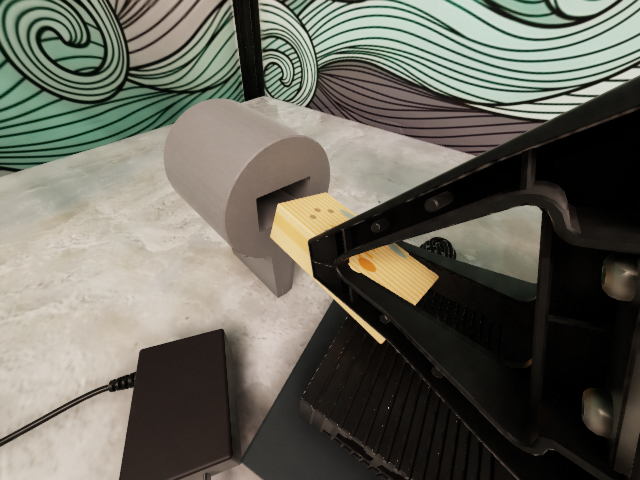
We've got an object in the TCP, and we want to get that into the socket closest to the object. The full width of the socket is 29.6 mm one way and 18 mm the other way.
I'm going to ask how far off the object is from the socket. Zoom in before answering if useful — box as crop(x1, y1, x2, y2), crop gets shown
crop(150, 110, 410, 370)
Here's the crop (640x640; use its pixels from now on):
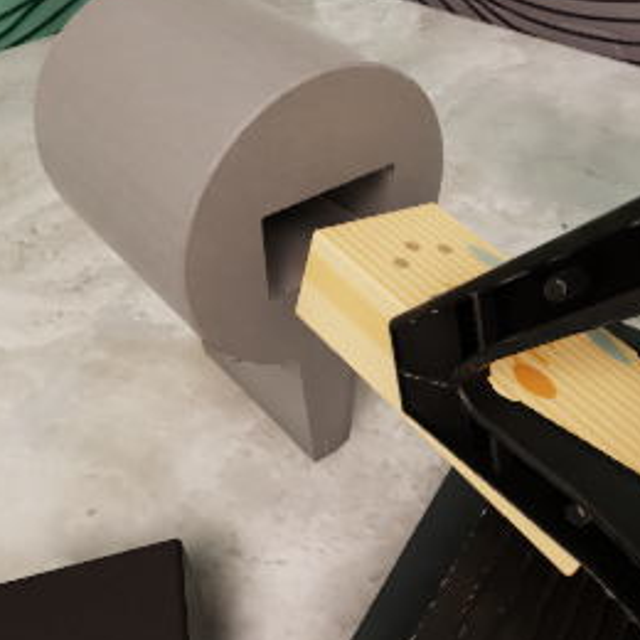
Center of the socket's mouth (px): [333, 230]
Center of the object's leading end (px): [366, 254]
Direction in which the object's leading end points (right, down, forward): [-0.69, -0.59, 0.41]
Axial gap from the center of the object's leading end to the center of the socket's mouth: 9.0 mm
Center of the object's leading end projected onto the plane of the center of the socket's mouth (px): [333, 230]
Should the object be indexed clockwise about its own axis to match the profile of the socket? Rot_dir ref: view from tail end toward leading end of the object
No
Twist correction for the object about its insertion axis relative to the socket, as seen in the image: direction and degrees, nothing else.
counterclockwise 12.1°
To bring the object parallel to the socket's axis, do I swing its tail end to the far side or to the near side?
Near side
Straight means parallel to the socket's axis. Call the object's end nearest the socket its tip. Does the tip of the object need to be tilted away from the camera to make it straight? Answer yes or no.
yes
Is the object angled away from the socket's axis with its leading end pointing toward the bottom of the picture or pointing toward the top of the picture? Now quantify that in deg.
Up, 3.7 degrees
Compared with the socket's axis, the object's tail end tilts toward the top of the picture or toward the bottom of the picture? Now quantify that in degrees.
Down, 3.7 degrees
